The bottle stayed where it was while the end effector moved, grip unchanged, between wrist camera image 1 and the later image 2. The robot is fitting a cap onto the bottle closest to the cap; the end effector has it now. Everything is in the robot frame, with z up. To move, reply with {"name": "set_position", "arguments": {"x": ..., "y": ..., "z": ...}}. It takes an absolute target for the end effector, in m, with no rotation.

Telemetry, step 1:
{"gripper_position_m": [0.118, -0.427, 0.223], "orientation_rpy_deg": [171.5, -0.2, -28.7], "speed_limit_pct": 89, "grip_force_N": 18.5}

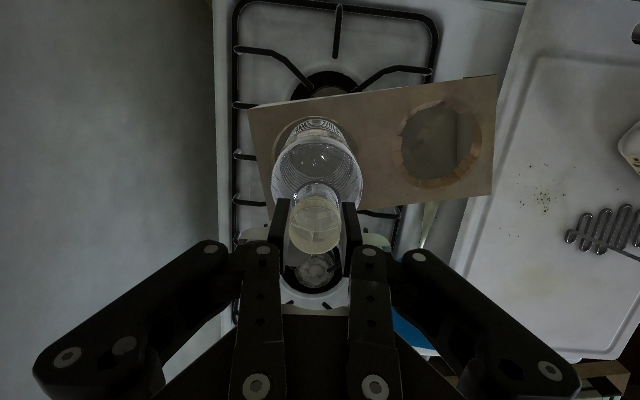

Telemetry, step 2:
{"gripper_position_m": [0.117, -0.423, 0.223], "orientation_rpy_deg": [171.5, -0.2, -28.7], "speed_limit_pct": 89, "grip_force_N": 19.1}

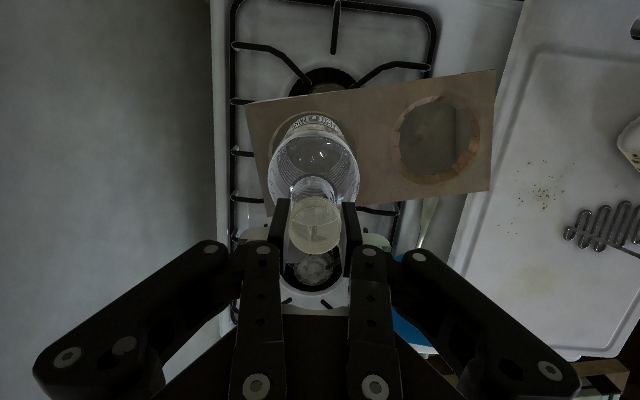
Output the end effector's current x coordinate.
0.117 m

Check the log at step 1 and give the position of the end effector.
[0.118, -0.427, 0.223]
